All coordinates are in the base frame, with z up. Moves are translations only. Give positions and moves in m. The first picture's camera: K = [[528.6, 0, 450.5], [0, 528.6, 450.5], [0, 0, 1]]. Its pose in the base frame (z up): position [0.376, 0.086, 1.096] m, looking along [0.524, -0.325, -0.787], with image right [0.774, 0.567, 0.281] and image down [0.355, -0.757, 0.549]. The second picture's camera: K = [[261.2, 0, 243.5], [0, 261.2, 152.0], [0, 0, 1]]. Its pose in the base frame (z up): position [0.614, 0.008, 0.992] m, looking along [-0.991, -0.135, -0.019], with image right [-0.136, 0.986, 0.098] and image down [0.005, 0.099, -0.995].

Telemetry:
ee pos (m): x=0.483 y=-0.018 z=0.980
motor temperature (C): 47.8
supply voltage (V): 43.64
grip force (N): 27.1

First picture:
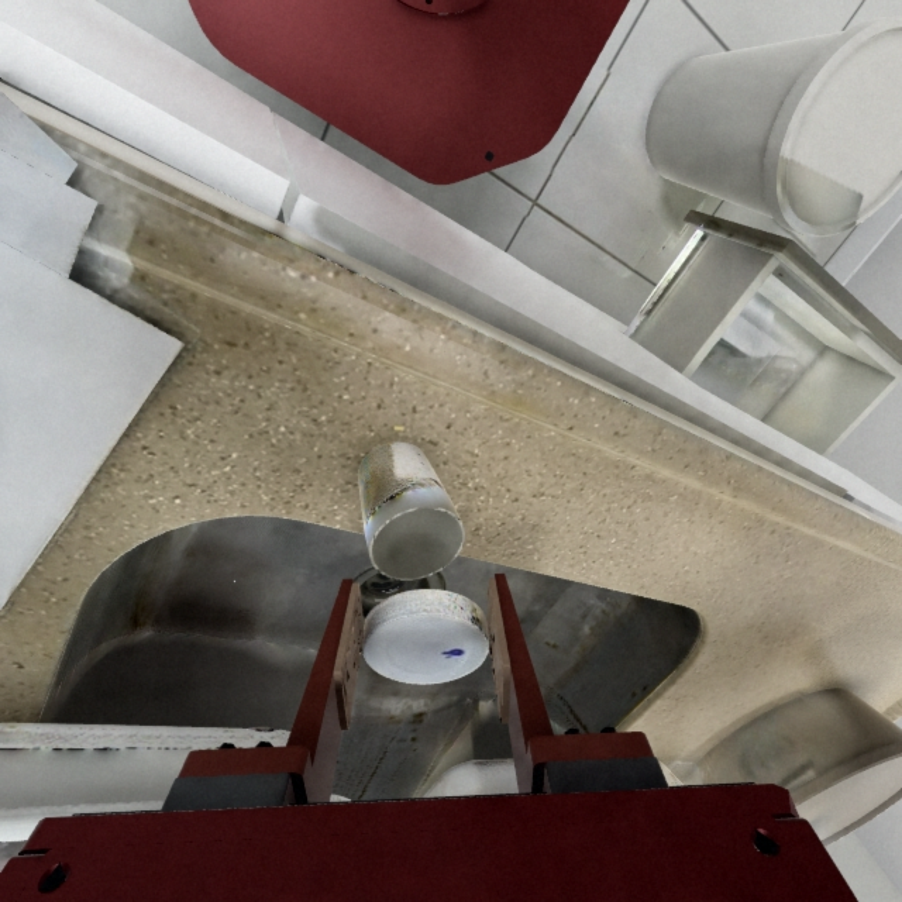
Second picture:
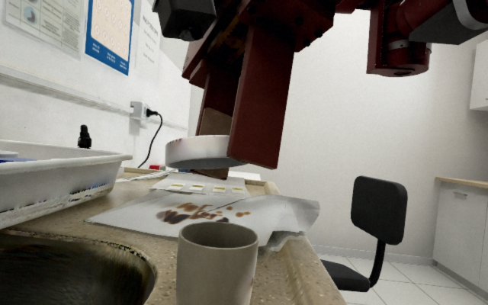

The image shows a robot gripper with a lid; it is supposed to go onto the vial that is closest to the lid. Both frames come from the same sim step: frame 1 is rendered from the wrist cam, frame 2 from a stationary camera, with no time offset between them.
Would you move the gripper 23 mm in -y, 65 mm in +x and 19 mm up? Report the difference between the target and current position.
x=0.065 y=-0.023 z=0.019
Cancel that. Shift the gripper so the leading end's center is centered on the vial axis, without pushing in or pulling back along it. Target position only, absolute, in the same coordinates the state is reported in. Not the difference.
x=0.484 y=-0.010 z=0.980
